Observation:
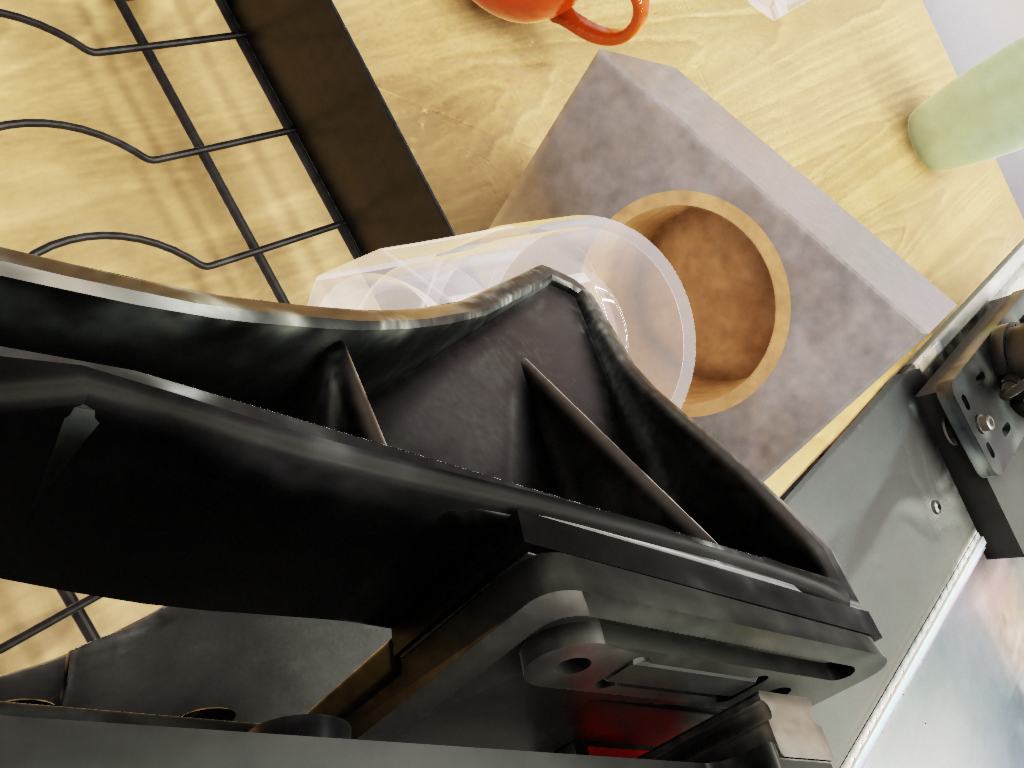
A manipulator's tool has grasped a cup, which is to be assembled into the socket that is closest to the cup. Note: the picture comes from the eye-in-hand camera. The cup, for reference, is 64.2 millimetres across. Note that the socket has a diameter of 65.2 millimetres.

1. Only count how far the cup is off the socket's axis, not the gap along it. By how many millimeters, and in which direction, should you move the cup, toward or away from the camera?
3 mm away from the camera

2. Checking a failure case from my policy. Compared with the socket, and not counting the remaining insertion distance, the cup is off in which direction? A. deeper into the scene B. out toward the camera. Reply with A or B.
B

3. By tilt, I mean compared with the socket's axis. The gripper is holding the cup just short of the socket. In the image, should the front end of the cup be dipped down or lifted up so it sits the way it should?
up

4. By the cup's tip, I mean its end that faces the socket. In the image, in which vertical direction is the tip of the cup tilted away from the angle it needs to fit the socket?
Down

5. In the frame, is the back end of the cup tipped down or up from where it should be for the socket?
up
